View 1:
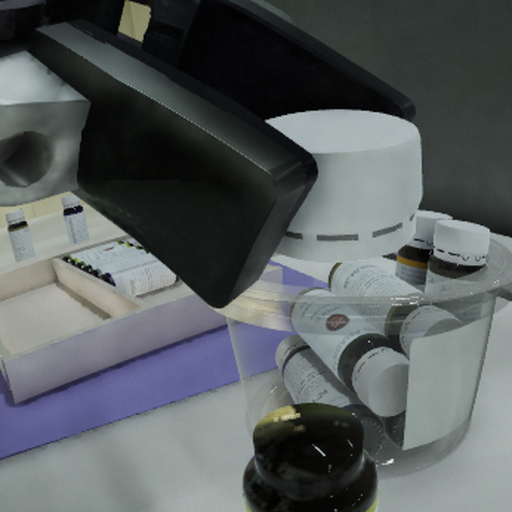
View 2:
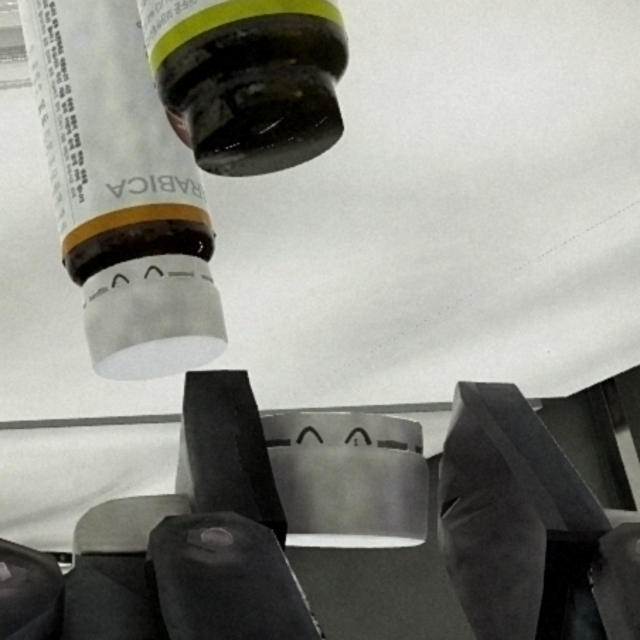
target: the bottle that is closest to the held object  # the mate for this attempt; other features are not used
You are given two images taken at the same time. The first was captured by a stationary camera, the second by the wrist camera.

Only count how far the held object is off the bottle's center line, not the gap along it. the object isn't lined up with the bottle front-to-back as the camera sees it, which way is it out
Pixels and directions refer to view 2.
back, away from the camera
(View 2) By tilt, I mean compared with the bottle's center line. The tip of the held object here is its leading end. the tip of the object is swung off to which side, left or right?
right
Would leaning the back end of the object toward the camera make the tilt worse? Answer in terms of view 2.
No
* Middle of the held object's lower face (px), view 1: [335, 225]
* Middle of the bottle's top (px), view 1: [307, 431]
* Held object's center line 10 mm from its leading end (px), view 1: [331, 153]
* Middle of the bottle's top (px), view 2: [269, 144]
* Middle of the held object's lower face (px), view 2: [331, 424]
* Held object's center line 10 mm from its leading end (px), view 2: [331, 510]
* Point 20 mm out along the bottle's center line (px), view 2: [305, 299]
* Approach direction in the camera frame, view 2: [-0.18, -0.93, 0.33]
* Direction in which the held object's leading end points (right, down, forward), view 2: [0.03, -0.97, 0.22]
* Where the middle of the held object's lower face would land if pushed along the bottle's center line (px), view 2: [271, 163]
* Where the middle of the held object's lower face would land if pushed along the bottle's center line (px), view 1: [342, 438]
